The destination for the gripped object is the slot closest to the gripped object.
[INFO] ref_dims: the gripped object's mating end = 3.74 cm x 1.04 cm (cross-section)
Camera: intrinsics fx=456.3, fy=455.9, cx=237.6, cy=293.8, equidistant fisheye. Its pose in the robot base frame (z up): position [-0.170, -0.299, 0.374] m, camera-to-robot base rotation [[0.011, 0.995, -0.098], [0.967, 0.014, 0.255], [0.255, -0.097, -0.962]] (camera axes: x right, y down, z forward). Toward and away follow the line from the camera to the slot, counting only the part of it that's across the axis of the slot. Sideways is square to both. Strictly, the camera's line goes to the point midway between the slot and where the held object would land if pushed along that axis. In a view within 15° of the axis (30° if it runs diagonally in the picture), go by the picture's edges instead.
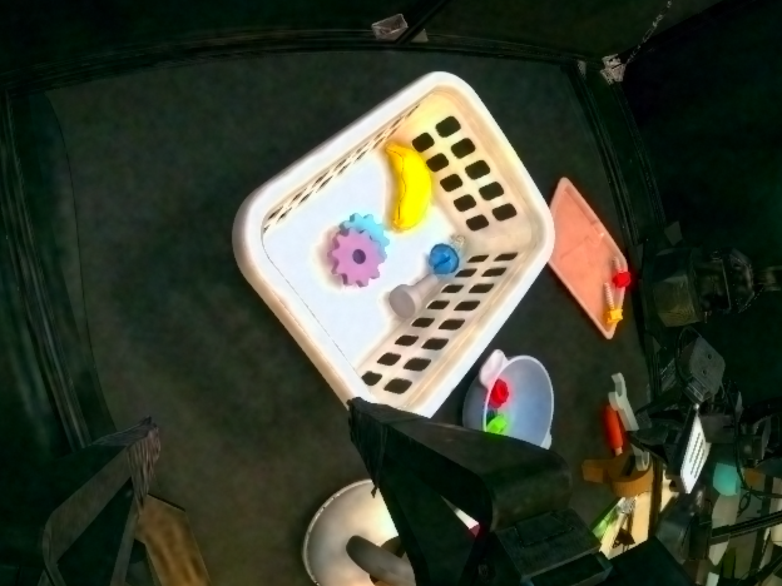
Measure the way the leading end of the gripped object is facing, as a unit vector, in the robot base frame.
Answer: [0.74, 0.67, 0.03]

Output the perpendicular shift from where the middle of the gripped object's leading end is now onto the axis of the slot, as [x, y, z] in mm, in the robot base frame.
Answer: [0.0, 0.0, -27.4]

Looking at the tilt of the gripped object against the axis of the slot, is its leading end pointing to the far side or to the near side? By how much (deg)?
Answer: Far side, 13 degrees

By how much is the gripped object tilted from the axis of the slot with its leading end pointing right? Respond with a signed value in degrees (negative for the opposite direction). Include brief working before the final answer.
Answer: Leading end at (645, 464)
50 mm back along its center line: (637, 442)
If it were straight, that would be at (642, 434)
The difference has a component of 6.0 px left
At about 0.72 px/mm, that's 6.0 / 0.72 = 8.3 mm
Its rear end leans asin(8.3 / 50) = 10° that way, so its leading end points right
Answer: 10

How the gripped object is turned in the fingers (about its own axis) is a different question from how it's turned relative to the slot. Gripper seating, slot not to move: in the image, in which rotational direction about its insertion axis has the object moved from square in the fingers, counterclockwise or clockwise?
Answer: Counterclockwise

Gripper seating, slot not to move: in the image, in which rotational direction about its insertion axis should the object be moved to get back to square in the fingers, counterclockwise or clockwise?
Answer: Clockwise

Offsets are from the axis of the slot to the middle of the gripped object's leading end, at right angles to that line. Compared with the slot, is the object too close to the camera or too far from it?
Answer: Too close

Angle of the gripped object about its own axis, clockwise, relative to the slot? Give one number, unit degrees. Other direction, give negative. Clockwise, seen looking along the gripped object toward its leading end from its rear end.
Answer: -6
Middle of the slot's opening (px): (629, 465)
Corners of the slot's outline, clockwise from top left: (629, 455), (638, 455), (629, 475), (620, 475)
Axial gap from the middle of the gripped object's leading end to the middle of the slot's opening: 7.1 mm
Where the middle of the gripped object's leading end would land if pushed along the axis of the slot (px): (645, 468)
